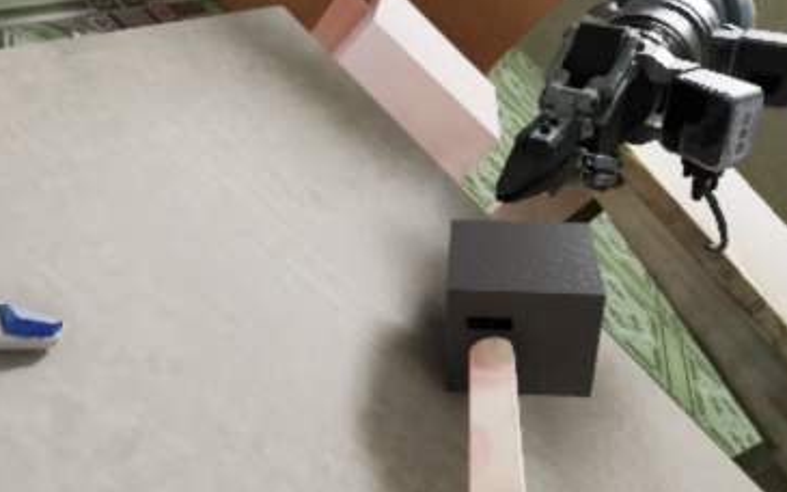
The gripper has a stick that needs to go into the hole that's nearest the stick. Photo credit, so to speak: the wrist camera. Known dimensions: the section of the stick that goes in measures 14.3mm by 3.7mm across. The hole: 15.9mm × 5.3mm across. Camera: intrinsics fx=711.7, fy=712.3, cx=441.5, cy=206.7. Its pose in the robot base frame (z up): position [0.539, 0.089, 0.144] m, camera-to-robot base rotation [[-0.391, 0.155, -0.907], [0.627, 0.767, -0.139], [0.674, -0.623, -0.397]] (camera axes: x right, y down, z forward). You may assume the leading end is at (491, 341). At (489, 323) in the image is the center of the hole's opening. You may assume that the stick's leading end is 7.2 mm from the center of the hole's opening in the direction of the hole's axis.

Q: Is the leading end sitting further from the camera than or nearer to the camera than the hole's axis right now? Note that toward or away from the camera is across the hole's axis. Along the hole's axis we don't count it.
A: further
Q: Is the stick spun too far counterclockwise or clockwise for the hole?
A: Counterclockwise
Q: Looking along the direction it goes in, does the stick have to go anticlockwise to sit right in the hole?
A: No
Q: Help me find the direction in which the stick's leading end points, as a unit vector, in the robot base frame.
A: [-0.89, -0.46, -0.03]
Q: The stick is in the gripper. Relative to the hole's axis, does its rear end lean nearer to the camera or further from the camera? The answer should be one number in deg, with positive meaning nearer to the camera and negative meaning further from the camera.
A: 2
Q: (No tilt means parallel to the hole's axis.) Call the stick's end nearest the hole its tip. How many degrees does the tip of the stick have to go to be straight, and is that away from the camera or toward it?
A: 2°, toward the camera
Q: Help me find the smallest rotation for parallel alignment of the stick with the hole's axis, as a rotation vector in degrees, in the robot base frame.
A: [-1, 2, 1]
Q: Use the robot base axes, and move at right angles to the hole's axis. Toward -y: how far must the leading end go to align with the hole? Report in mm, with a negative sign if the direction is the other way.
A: 1.4
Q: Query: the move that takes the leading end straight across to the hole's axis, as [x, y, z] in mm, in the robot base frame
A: [0.8, -1.4, 0.8]
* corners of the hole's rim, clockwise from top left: (466, 316), (513, 318), (512, 330), (465, 328)
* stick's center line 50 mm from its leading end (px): (495, 458)
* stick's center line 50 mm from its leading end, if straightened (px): (494, 463)
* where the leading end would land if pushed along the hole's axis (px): (491, 327)
